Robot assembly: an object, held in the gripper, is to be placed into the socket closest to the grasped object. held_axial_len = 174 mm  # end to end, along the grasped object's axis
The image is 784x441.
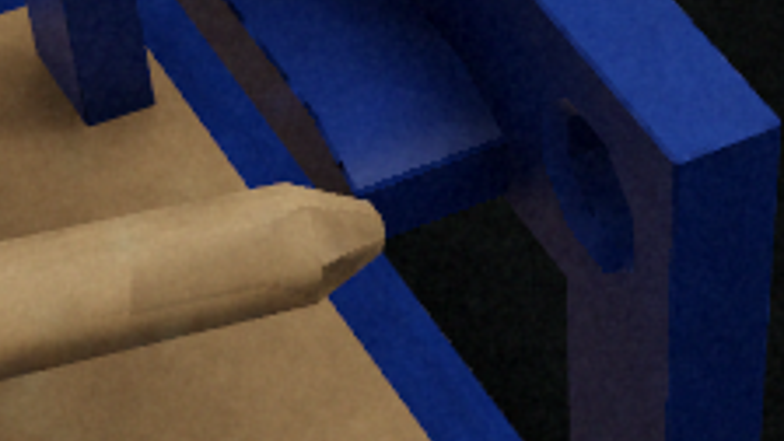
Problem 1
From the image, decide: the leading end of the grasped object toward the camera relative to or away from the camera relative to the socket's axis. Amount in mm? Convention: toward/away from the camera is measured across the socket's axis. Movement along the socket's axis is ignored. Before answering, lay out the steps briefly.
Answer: Leading end at (374, 227), socket at (588, 186)
Gap along the axis ≈ 12.1 mm
Pushed straight in, it lands at (539, 164)
Its miss has a component of 36.3 px away from the camera
Scale that way ≈ 5.05 px/mm
Offset = 36.3 / 5.05 = 7.2 mm
So: Away, 7.2 mm

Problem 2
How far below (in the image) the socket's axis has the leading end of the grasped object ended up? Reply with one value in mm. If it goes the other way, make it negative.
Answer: -2.5

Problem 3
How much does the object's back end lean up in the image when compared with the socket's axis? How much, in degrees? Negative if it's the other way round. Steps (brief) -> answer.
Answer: Leading end at (374, 227)
20 mm back along its center line: (75, 294)
If it were straight, that would be at (76, 341)
The difference has a component of 43.2 px up in the image
At about 16.47 px/mm, that's 43.2 / 16.47 = 2.6 mm
Its back end leans asin(2.6 / 20) = 7° that way, so its leading end points down in the image
So: +7

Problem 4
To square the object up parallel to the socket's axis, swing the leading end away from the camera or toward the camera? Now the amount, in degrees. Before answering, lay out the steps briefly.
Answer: If it were straight, the object would be seen about 75° from end-on
It's seen about 65° from end-on
Its back end leans 75 - 65 = 10° toward the camera, so its leading end points away from the camera
So: Toward, 10°

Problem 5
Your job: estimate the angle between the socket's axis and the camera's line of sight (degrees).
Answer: 70°
